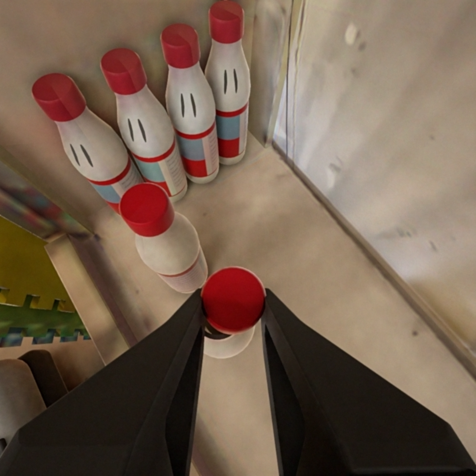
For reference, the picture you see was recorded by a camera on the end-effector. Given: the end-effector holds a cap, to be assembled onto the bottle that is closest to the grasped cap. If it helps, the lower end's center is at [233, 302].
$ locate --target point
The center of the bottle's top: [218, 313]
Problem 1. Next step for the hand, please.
Move the cap 6.4 mm left and 3.9 mm down in the image. Then slide it straight on.
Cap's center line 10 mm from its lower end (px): [233, 299]
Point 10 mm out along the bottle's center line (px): [216, 311]
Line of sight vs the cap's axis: 7 degrees
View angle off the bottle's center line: 6 degrees
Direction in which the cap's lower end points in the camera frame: [-0.02, 0.35, 0.94]
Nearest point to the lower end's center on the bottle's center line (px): [217, 312]
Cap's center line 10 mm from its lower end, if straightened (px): [233, 299]
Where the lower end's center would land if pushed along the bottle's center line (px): [233, 304]
